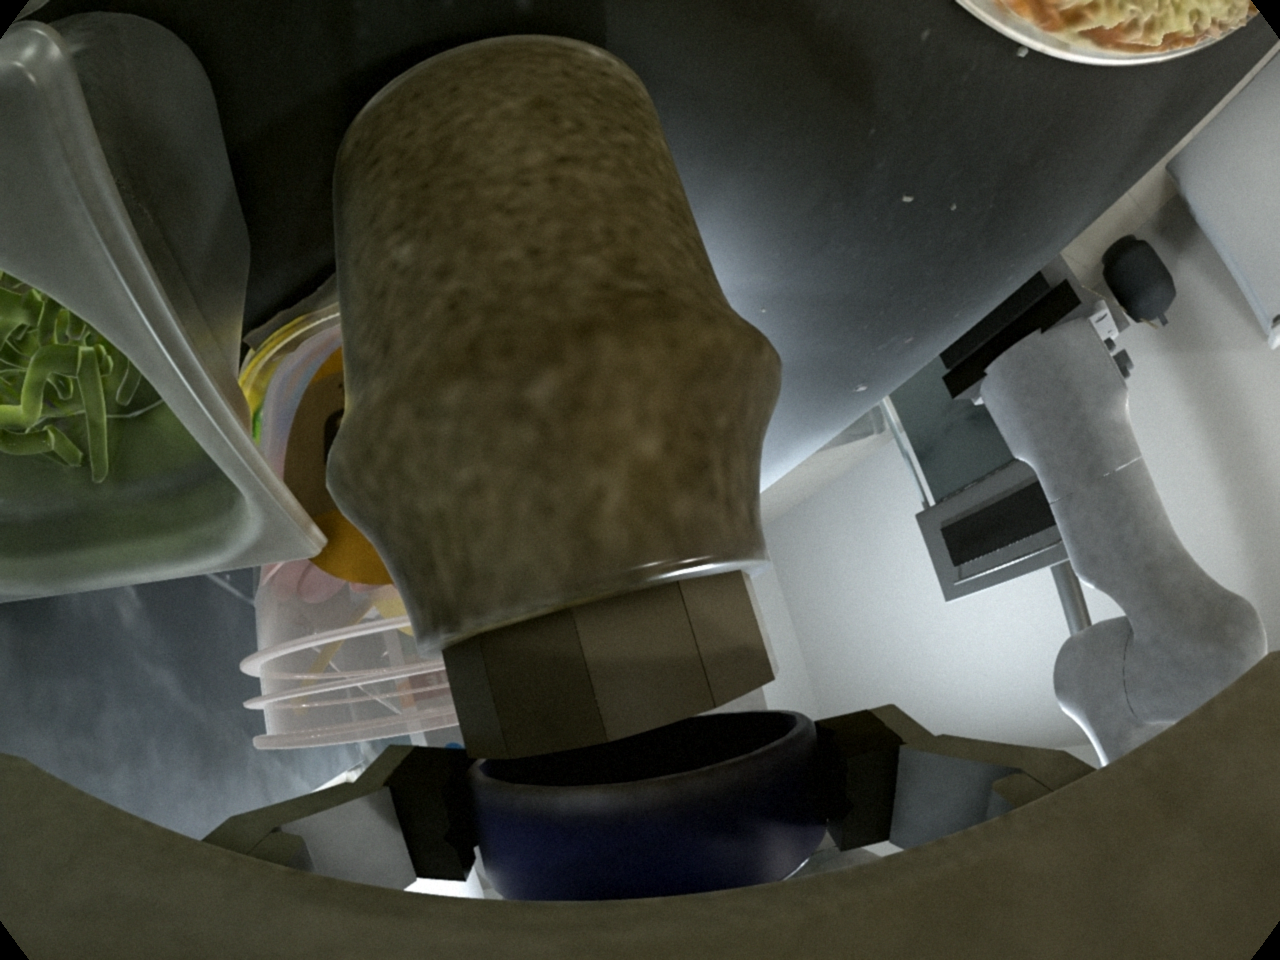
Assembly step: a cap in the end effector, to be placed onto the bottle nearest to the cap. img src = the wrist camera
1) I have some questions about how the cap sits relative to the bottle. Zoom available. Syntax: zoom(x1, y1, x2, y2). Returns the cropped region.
zoom(320, 440, 840, 960)
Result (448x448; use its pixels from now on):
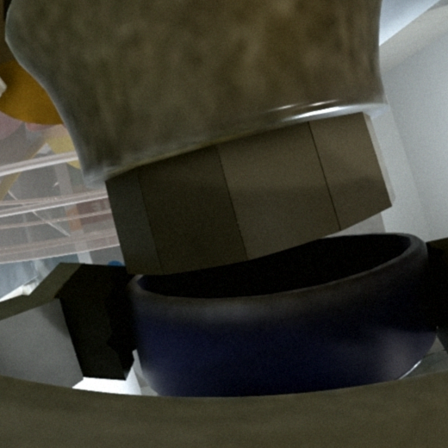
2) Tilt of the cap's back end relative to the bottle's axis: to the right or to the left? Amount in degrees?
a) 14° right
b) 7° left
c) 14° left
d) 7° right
b
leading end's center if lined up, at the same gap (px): [271, 265]
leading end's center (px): [274, 262]
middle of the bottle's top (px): [263, 237]
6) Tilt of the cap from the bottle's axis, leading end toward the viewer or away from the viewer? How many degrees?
toward, 1°
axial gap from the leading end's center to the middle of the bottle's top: 5.7 mm
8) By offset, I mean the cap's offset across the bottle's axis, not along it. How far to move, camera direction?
3.5 mm toward the camera.
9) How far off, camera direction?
3.5 mm too far from the camera.
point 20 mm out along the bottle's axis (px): [293, 334]
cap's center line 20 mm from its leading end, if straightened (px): [302, 353]
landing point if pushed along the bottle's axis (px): [266, 234]
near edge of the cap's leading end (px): [285, 295]
